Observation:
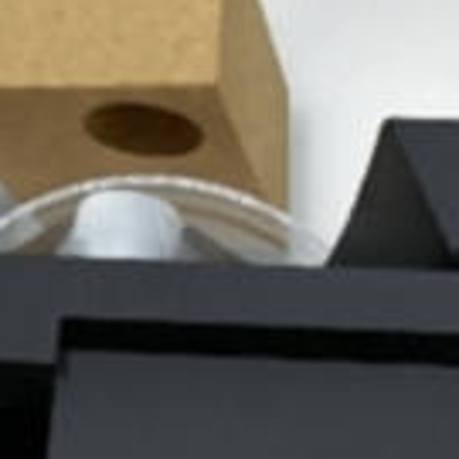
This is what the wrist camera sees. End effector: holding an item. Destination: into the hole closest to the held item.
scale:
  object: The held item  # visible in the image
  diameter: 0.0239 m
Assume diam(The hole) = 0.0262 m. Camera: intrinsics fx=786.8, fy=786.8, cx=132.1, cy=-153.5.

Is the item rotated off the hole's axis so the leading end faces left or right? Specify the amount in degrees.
1 deg left
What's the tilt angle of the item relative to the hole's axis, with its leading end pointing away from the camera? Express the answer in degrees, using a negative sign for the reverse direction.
7
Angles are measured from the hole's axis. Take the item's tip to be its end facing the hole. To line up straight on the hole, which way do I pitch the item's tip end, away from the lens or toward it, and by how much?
Toward the lens, 7°
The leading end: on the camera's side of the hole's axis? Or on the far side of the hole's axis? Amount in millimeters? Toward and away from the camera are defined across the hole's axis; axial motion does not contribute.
1.7 mm to the far side
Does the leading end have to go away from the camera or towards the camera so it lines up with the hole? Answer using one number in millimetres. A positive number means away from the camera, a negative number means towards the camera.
-1.7
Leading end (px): (130, 214)
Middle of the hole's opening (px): (142, 131)
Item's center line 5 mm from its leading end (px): (126, 239)
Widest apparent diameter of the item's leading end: 104 px
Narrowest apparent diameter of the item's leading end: 49 px
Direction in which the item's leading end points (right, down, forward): [0.12, -0.63, 0.77]
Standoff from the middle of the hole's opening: 16.6 mm
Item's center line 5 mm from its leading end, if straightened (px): (126, 240)
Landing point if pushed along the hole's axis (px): (140, 134)
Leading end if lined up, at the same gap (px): (131, 211)
